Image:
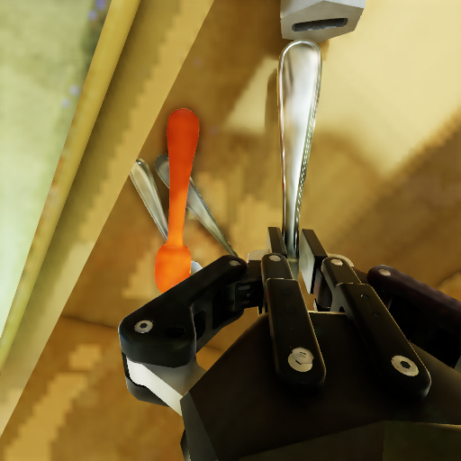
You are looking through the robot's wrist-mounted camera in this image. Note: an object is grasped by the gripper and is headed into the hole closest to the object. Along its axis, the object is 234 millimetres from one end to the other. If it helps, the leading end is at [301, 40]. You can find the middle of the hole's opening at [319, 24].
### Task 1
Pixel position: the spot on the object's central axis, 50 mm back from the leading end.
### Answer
[295, 142]

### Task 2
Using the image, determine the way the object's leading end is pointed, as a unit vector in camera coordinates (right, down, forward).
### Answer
[0.01, -0.98, -0.22]

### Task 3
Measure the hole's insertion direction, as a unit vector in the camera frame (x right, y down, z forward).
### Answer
[-0.01, -0.98, -0.21]

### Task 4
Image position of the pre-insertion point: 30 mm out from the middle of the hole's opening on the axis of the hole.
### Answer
[315, 92]

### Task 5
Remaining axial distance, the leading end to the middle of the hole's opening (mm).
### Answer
3.2 mm

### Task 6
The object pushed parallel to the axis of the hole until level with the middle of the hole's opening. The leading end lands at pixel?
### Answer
[301, 33]

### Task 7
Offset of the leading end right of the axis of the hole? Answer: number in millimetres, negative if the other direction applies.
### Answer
-8.2

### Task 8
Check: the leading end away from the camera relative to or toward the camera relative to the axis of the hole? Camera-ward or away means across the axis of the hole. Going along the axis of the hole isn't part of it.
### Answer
away

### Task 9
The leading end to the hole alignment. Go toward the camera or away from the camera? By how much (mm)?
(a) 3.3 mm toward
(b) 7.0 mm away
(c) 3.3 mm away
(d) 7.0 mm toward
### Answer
d

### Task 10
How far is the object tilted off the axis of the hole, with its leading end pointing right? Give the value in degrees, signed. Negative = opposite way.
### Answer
0.9
